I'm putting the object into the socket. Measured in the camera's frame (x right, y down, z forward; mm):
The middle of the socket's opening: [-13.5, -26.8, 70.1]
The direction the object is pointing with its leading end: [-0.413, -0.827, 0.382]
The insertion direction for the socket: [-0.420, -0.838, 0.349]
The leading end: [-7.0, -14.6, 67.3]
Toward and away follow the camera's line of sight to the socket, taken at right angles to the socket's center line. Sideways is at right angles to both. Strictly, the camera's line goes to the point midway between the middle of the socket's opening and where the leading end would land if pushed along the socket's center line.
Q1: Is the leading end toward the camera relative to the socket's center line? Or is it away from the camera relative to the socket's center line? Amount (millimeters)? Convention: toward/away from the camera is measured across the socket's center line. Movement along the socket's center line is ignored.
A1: Away, 2.2 mm
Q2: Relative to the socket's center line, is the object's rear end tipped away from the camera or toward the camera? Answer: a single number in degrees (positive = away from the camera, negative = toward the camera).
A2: -2
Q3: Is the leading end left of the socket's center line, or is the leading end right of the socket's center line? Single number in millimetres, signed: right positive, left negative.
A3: +0.4
